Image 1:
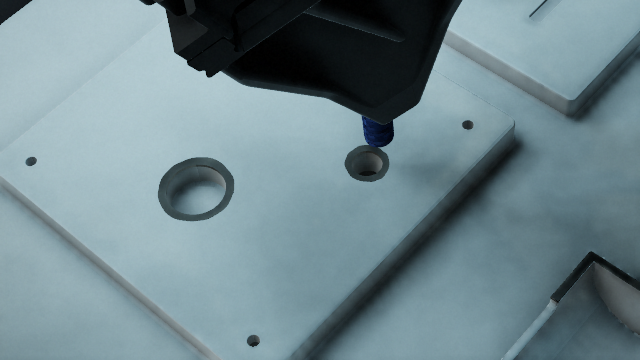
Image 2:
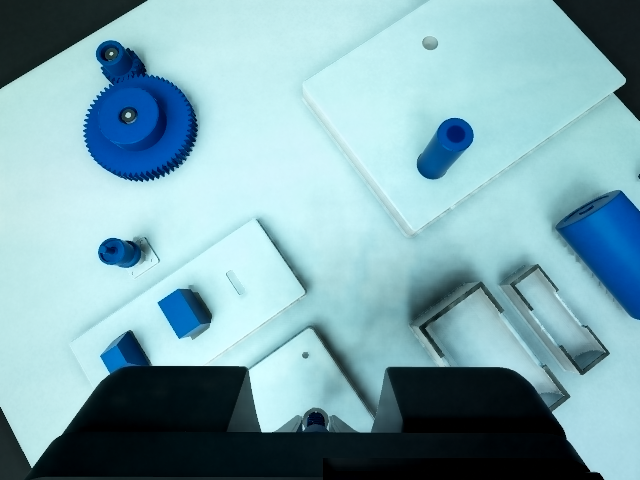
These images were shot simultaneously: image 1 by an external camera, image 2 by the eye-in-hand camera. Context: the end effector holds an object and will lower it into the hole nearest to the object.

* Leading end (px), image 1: (379, 135)
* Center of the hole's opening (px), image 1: (367, 163)
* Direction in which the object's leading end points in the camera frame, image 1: [0.11, 0.54, 0.83]
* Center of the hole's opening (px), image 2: (315, 421)
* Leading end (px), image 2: (315, 421)
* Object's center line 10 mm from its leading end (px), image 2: (315, 429)
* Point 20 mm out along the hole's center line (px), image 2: (314, 435)
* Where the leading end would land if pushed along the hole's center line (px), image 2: (316, 413)
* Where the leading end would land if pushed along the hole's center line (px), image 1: (380, 161)

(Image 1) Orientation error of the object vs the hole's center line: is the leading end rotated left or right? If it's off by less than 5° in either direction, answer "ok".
ok
